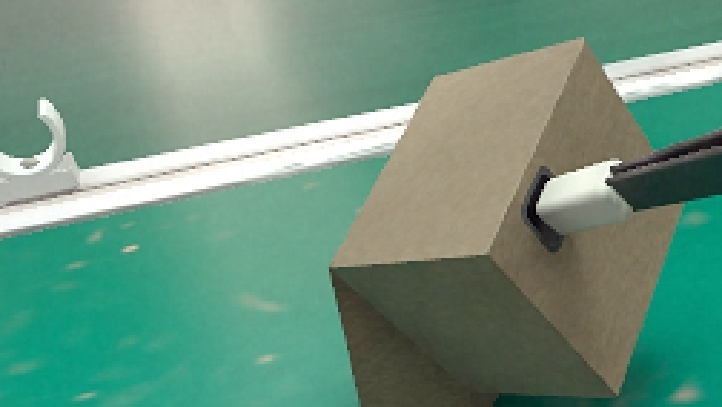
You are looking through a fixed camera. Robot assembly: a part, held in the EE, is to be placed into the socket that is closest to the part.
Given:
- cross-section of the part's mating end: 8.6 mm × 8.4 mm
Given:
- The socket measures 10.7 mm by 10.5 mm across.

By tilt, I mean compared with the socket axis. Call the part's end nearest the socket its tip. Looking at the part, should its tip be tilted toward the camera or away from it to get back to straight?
toward
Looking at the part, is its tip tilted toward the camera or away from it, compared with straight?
away
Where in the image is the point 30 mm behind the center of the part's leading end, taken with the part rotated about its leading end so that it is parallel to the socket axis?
(698, 191)
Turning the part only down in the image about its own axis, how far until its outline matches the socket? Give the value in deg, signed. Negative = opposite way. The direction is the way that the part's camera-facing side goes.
-1.0
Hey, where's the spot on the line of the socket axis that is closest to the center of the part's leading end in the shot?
(552, 209)
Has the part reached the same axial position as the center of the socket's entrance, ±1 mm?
Yes
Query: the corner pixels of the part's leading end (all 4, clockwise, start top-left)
(546, 176), (576, 204), (560, 240), (529, 212)
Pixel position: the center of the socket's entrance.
(548, 210)
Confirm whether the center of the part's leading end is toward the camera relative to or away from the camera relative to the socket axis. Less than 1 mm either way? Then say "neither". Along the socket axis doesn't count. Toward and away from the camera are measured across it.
neither
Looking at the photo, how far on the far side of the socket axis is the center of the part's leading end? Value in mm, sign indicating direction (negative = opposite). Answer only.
0
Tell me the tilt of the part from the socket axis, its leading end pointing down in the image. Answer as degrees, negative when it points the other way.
5.5
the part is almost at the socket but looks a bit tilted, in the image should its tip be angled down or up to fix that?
its tip should be angled up.
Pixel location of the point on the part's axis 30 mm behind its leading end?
(675, 175)
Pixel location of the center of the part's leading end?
(553, 208)
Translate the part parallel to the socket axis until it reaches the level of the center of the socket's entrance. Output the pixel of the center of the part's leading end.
(549, 208)
